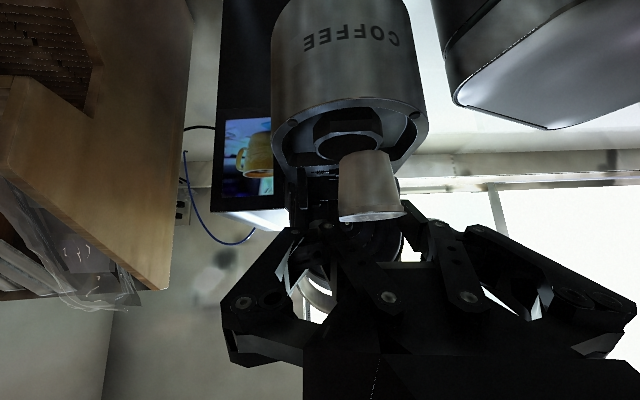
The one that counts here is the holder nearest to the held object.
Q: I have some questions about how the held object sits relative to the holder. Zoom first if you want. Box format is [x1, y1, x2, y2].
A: [290, 90, 470, 270]
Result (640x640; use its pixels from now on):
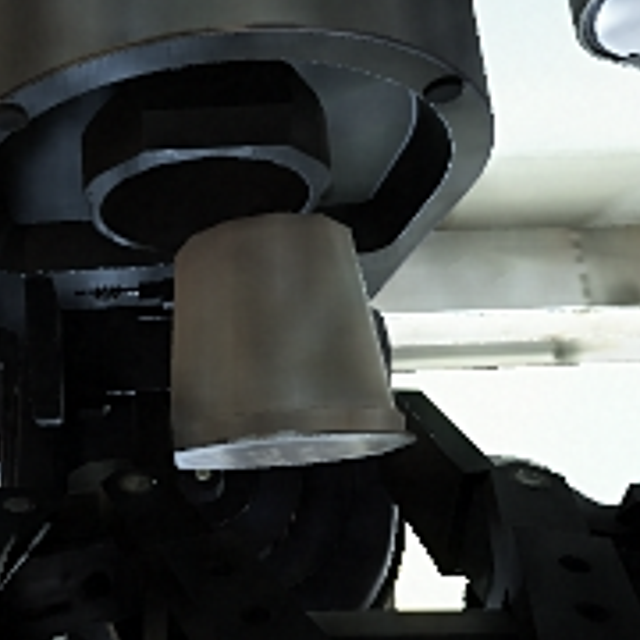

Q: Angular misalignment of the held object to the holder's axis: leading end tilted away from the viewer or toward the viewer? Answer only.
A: toward

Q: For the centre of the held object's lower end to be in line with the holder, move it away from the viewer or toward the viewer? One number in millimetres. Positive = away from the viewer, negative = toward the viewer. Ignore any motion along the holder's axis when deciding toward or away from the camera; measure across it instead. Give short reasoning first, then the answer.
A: Leading end at (262, 246), holder at (203, 206)
Gap along the axis ≈ 12.7 mm
Pushed straight in, it lands at (256, 192)
Its miss has a component of 7.0 px toward the viewer
Scale that way ≈ 2.06 px/mm
Offset = 7.0 / 2.06 = 3.4 mm
Answer: 3.4

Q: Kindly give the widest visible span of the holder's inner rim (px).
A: 209

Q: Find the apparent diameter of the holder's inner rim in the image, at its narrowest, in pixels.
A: 92

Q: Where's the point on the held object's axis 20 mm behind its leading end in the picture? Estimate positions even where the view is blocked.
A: (271, 337)

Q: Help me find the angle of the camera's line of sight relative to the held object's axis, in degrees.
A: 69

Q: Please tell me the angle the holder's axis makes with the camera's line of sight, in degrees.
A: 64

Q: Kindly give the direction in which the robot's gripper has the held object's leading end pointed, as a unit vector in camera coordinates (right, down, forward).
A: [-0.06, -0.98, 0.20]

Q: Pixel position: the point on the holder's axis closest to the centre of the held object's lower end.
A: (208, 259)

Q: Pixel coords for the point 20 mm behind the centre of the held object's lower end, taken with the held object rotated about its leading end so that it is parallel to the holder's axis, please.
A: (271, 336)

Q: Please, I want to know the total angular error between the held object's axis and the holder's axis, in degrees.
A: 2
